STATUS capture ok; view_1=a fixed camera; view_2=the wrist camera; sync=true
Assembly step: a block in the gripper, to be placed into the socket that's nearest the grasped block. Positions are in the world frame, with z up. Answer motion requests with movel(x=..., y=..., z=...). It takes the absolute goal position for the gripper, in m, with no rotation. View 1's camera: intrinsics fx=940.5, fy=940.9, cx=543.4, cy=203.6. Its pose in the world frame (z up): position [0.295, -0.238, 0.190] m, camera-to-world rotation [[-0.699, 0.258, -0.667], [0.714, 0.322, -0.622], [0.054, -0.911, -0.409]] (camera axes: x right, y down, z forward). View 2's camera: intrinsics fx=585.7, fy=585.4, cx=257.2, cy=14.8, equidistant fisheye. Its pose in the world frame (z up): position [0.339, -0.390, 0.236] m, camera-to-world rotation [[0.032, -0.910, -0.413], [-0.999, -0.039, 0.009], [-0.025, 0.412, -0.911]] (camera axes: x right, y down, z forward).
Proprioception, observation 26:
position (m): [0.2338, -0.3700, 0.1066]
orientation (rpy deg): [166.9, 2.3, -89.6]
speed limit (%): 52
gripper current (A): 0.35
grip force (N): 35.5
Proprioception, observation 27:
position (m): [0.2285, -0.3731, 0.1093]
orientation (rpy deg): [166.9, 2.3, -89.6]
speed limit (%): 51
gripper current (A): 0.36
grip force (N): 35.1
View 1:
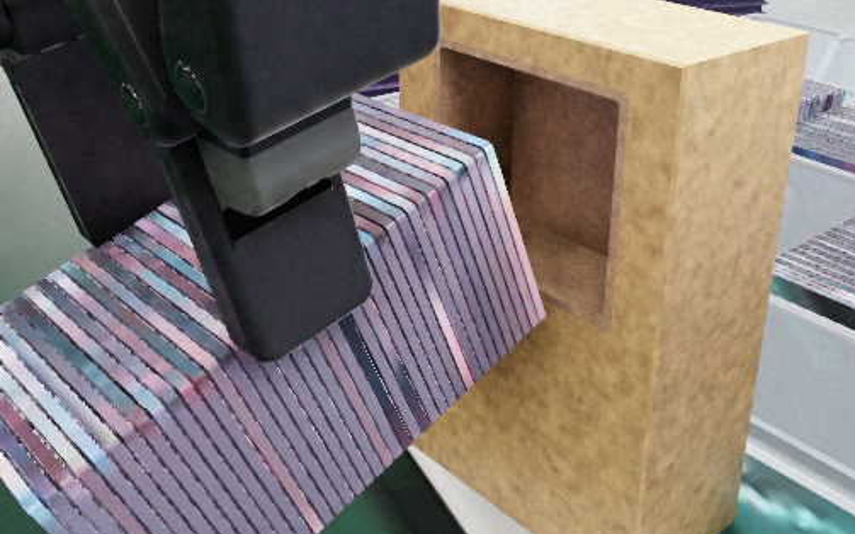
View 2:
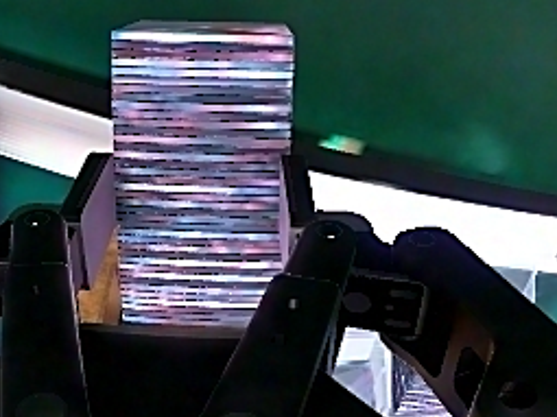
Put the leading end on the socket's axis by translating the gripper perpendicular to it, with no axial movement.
movel(x=0.2285, y=-0.3623, z=0.1143)
